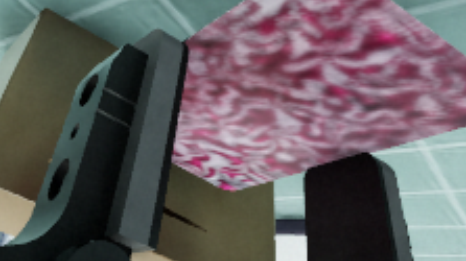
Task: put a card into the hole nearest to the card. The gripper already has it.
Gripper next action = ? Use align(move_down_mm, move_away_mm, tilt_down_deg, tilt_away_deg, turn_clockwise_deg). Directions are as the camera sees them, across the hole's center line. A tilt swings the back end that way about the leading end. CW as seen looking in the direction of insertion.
align(8.1, -2.1, -1, 0, 0)

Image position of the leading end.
(155, 154)

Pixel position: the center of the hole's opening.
(133, 195)

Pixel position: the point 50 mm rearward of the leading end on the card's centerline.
(279, 101)

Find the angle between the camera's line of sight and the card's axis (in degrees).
37°

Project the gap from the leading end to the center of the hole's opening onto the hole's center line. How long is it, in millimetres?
14.2 mm

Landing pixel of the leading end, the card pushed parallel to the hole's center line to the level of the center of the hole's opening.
(130, 165)
